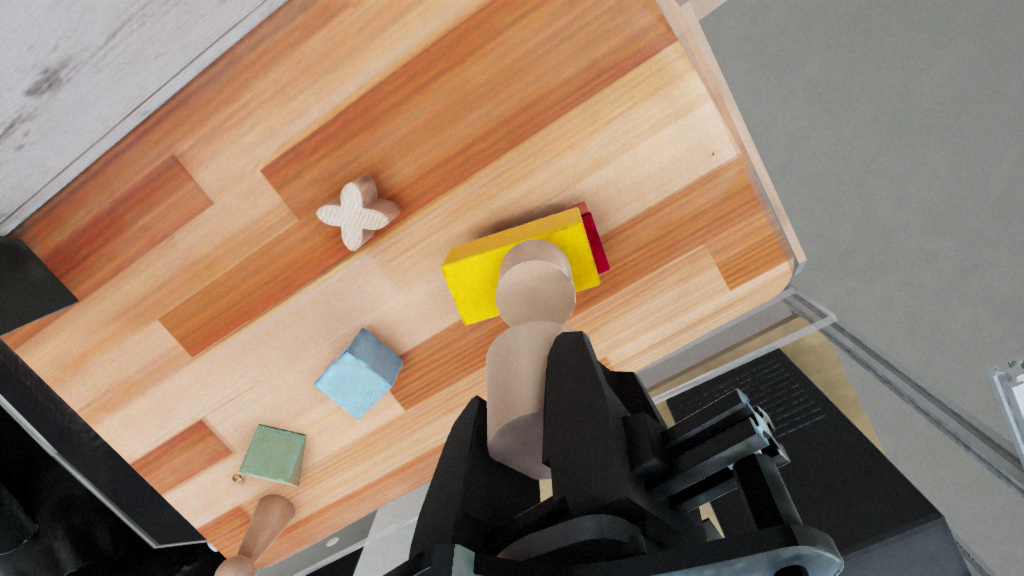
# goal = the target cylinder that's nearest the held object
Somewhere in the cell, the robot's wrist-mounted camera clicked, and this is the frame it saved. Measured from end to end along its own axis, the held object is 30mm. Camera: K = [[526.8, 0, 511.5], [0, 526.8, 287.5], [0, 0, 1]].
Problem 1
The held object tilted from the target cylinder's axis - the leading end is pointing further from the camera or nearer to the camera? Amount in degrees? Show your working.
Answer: If it were straight, the held object would be seen about 27° from end-on
It's seen about 46° from end-on
Its back end leans 46 - 27 = 19° further from the camera, so its leading end points nearer to the camera
So: nearer, 19°

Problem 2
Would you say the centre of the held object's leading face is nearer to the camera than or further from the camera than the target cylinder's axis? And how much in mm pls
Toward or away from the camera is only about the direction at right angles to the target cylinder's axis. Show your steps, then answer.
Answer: Leading end at (536, 357), target cylinder at (535, 299)
Gap along the axis ≈ 38.4 mm
Pushed straight on, it lands at (536, 307)
Its miss has a component of 8.1 px further from the camera
Scale that way ≈ 2.61 px/mm
Offset = 8.1 / 2.61 = 3.1 mm
So: further, 3.1 mm

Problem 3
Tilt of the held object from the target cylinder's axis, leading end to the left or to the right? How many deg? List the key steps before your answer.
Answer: Leading end at (536, 357)
10 mm back along its center line: (539, 383)
If it were straight, that would be at (536, 374)
The difference has a component of 2.9 px to the right
At about 3.68 px/mm, that's 2.9 / 3.68 = 0.8 mm
Its back end leans asin(0.8 / 10) = 5° that way, so its leading end points to the left
So: left, 5°

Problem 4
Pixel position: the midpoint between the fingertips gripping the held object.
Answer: (541, 389)

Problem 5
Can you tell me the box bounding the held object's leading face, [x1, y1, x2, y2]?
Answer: [486, 319, 586, 390]

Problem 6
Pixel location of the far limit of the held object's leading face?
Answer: (535, 390)

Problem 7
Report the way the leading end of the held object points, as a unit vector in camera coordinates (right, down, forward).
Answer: [-0.05, -0.62, 0.78]

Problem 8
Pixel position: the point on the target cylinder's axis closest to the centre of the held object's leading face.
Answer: (536, 347)
